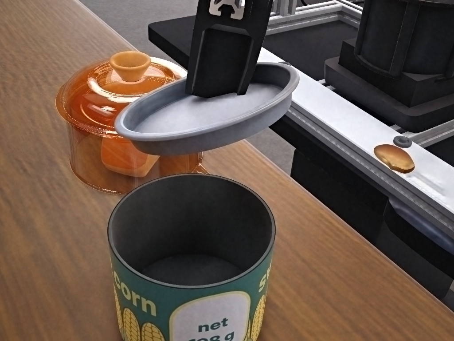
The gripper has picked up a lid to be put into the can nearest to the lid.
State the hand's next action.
Tilt the lid's upper end 17° right and 11° toward the camera, pivoting on its leading end. Shift the lid 5.8 mm left and 12.3 mm toward the camera. Then guide it straight in.

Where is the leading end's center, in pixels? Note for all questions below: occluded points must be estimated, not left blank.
(211, 117)

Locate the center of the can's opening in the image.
(192, 223)

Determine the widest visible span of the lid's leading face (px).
166

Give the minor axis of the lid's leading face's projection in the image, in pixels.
55

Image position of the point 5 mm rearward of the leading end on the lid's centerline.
(207, 104)

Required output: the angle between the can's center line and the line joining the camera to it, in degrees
47

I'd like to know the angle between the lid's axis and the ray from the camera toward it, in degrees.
71

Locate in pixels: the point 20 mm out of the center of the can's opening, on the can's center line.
(193, 183)

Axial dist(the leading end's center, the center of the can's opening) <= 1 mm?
No

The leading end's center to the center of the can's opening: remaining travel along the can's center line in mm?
40.8 mm

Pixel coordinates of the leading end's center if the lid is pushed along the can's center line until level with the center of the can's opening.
(207, 203)

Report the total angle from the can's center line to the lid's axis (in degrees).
20
